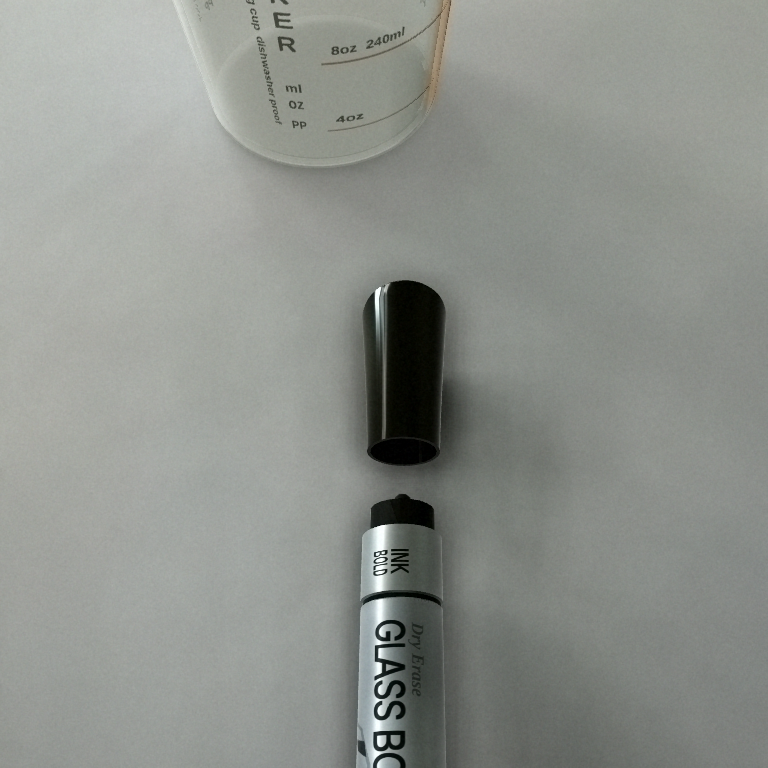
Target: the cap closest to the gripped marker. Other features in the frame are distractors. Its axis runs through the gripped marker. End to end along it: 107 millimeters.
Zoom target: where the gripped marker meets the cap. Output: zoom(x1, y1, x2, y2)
zoom(200, 330, 600, 730)
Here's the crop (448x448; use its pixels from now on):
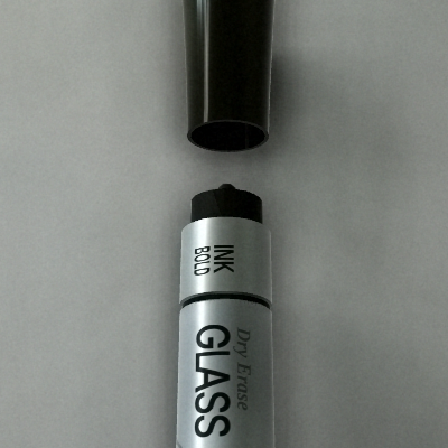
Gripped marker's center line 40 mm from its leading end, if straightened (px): [225, 410]
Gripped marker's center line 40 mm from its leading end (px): [225, 407]
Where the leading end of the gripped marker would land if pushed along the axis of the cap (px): [226, 126]

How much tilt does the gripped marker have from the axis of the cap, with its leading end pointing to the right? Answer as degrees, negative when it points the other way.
0
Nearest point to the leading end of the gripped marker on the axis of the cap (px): [227, 192]

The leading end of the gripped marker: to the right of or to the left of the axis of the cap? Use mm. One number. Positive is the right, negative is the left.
-0.2

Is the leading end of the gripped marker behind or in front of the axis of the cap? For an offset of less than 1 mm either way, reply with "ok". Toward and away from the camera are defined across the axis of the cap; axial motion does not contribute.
In front

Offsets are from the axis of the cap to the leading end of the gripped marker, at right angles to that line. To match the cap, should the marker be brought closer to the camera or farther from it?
Farther
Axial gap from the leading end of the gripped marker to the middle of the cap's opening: 11.6 mm
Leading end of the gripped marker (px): [226, 183]

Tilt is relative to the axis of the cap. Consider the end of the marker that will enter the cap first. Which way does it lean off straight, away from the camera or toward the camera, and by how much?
Away from the camera, 3°

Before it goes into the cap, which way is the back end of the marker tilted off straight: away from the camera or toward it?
The back end is tilted 3° toward the camera.
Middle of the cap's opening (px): [227, 136]
